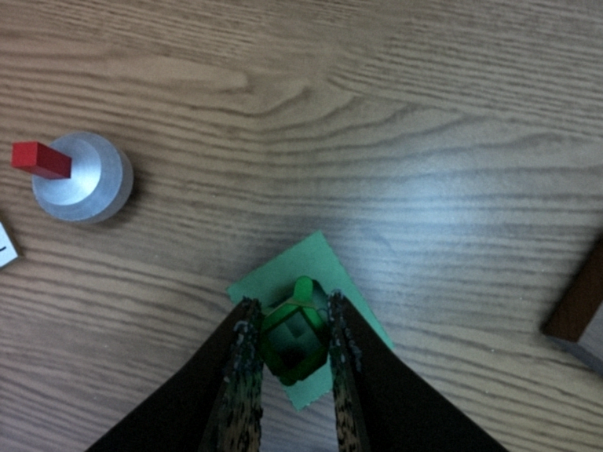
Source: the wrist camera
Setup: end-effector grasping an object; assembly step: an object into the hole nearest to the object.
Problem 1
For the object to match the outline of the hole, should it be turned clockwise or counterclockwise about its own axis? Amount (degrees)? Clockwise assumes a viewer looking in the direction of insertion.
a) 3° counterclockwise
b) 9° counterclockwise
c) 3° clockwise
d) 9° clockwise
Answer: c
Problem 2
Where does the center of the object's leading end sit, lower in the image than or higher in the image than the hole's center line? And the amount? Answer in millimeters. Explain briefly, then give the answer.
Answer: Leading end at [298, 320], hole at [304, 324]
Gap along the axis ≈ 7.2 mm
Pushed straight in, it lands at [299, 317]
Its miss has a component of 7.3 px up in the image
Scale that way ≈ 2.47 px/mm
Offset = 7.3 / 2.47 = 3.0 mm
So: 3.0 mm higher
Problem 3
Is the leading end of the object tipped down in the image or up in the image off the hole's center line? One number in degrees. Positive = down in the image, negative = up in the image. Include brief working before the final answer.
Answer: Leading end at [298, 320]
30 mm back along its center line: [296, 331]
If it were straight, that would be at [295, 335]
The difference has a component of 3.7 px up in the image
At about 3.44 px/mm, that's 3.7 / 3.44 = 1.1 mm
Its tail end leans asin(1.1 / 30) = 2° that way, so its leading end points down in the image
So: 2
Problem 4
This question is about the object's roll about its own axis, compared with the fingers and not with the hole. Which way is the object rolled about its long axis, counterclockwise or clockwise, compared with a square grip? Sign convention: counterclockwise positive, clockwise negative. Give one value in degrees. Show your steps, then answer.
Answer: Across its leading end, its midline runs from [280, 292] to [317, 348]
Square in the fingers, that would run from [297, 286] to [300, 354]
So it's rolled about 32° counterclockwise
So: 32
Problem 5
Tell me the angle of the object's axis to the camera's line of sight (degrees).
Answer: 7
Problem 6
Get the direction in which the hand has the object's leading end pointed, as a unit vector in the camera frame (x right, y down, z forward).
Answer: [0.02, 0.17, 0.98]
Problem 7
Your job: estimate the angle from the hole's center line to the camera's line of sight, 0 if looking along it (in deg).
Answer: 9
